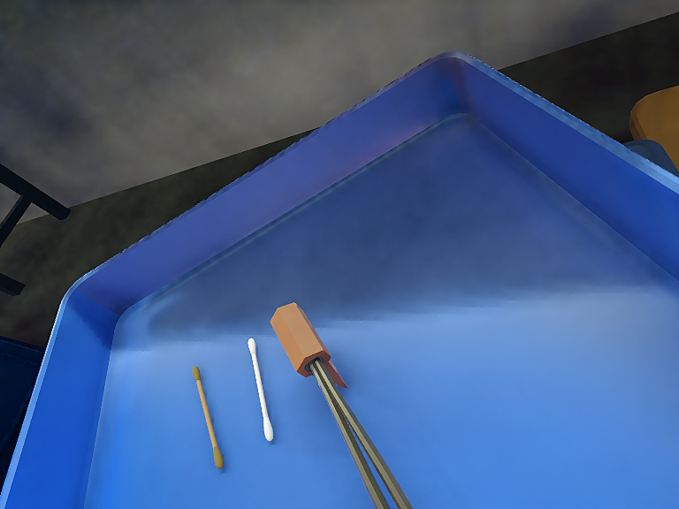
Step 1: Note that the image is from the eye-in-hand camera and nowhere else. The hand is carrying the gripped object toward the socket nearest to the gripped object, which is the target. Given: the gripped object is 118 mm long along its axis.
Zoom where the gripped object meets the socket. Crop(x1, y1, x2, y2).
crop(260, 330, 360, 430)
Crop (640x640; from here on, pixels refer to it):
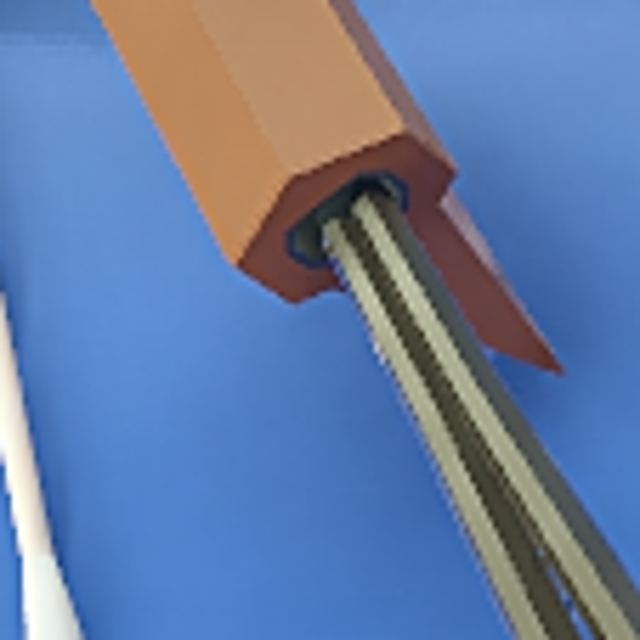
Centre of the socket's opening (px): (348, 219)
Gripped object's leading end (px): (359, 223)
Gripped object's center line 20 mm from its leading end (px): (474, 434)
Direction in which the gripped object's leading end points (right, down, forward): [-0.44, -0.53, 0.73]
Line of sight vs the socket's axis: 58°
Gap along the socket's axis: 1 mm
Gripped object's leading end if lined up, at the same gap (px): (353, 229)
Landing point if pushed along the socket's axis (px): (353, 213)
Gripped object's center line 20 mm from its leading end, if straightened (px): (484, 440)
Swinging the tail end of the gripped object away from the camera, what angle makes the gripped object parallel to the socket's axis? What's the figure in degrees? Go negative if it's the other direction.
4
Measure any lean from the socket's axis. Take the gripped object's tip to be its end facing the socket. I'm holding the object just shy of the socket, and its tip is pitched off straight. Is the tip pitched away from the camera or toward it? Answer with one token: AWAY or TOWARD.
AWAY
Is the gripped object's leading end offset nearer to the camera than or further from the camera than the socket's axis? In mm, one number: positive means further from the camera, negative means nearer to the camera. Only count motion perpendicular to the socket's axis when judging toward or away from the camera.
0
